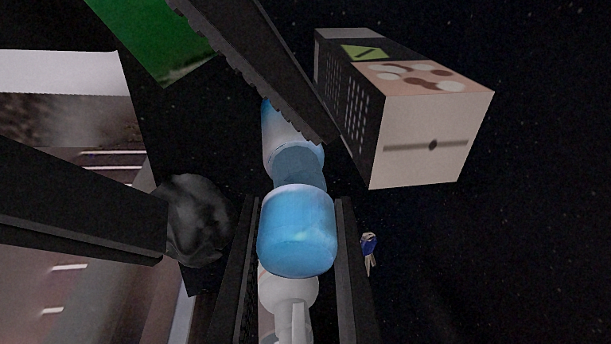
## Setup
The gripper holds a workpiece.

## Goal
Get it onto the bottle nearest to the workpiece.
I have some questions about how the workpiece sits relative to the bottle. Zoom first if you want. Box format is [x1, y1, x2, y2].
[200, 110, 390, 300]
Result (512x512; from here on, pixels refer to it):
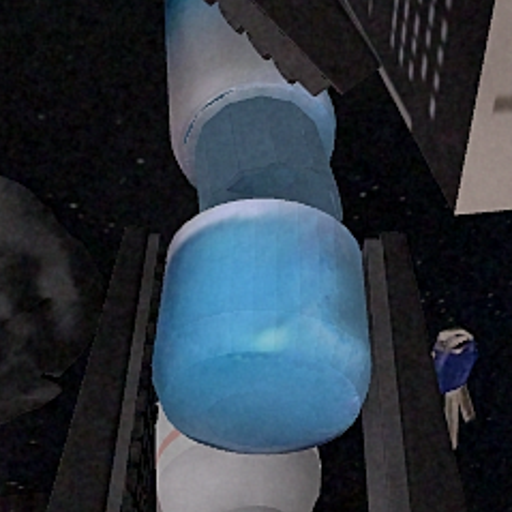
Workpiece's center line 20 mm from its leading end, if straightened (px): [279, 347]
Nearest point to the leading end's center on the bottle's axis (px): [288, 293]
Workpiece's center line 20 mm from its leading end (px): [262, 355]
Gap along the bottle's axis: 22.8 mm
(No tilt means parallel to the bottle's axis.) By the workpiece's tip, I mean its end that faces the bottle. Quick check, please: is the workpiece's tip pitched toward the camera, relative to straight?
Yes
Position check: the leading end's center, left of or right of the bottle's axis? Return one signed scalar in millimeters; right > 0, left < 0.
-3.7
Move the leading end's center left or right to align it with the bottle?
Right
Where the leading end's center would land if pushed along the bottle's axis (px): [251, 197]
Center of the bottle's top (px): [273, 221]
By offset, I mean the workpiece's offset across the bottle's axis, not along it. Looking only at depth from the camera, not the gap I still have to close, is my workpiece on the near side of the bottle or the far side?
It's on the near side.
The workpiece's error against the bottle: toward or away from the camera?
Toward
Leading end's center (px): [264, 268]
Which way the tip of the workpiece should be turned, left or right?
It should be turned to the left.
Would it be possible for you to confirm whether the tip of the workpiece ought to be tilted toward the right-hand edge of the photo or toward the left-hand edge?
It ought to be tilted toward the left-hand edge.
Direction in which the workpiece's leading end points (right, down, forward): [0.00, -0.67, 0.74]
